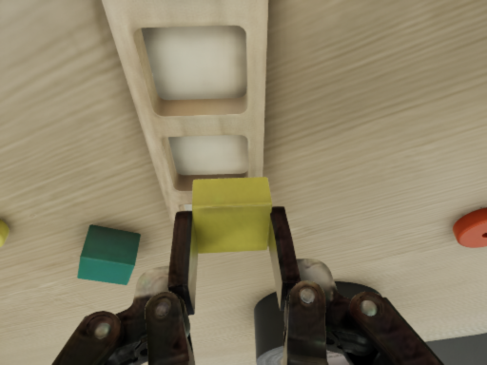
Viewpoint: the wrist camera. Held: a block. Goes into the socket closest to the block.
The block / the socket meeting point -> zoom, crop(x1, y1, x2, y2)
crop(100, 60, 340, 300)
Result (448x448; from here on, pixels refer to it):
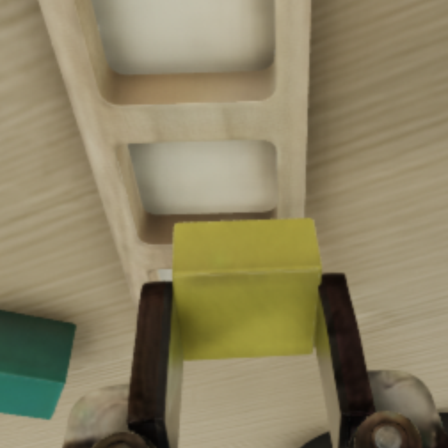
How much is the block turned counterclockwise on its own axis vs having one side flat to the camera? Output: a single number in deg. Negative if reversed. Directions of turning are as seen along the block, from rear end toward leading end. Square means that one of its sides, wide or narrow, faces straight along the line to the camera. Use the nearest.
-2
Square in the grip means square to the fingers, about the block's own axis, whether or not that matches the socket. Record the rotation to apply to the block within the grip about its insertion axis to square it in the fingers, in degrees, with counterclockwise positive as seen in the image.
+3°
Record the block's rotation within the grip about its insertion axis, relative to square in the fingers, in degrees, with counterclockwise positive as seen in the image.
-3°
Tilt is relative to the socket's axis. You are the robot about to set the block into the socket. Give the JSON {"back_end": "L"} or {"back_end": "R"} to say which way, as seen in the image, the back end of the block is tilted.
{"back_end": "R"}
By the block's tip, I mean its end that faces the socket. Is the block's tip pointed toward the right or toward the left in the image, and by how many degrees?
Toward the left, 3°
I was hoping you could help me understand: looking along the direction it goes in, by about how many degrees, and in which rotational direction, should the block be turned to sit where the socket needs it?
2° counterclockwise
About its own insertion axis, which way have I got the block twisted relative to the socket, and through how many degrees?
Clockwise, through 2 degrees.
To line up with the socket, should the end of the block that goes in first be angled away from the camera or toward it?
toward
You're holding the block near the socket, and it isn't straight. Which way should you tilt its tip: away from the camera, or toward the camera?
toward
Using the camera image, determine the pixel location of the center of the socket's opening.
[202, 197]
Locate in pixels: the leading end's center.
[244, 265]
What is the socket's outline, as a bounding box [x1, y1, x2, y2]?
[113, 139, 278, 245]
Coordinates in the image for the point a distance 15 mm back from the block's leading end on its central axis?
[247, 313]
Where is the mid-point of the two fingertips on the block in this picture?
[246, 300]
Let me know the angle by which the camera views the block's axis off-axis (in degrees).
46°
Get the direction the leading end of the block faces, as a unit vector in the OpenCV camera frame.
[-0.08, -0.68, 0.73]
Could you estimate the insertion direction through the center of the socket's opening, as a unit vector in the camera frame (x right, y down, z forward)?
[-0.02, -0.76, 0.64]
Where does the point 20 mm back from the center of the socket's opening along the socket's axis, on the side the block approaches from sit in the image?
[199, 257]
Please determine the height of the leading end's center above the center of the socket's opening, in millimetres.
23 mm
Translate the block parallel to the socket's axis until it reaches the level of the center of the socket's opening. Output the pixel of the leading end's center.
[244, 197]
